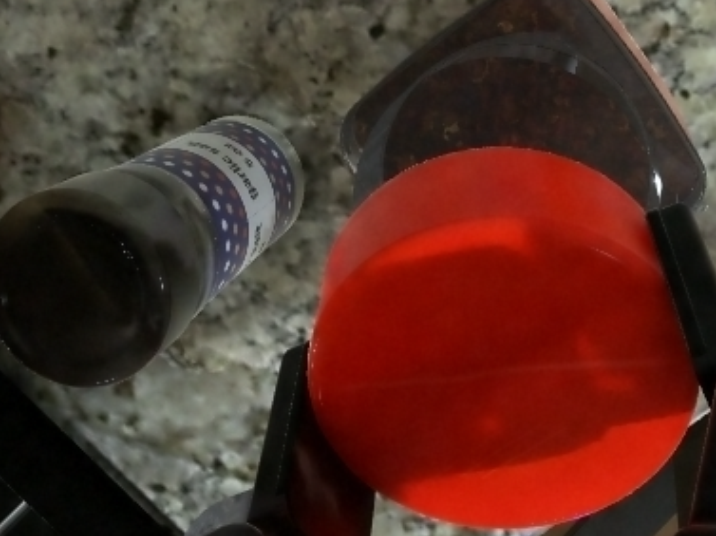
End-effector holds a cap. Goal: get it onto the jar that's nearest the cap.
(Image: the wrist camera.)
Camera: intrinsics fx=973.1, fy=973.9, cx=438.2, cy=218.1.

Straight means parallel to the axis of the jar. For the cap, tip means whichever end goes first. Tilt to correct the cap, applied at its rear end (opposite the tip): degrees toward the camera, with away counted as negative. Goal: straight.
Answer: 11°

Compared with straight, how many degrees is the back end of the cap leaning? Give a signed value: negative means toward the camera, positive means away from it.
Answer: +11°

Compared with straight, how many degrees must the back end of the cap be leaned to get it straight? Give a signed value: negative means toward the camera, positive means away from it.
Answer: -11°

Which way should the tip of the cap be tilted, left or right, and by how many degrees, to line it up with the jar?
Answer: Right, 10 degrees

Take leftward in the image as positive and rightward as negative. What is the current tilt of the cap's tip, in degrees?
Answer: 10°

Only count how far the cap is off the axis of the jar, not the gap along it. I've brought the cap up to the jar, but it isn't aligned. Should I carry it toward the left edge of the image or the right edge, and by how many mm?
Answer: The left edge, 4 mm

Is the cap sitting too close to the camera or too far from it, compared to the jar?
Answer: Too far
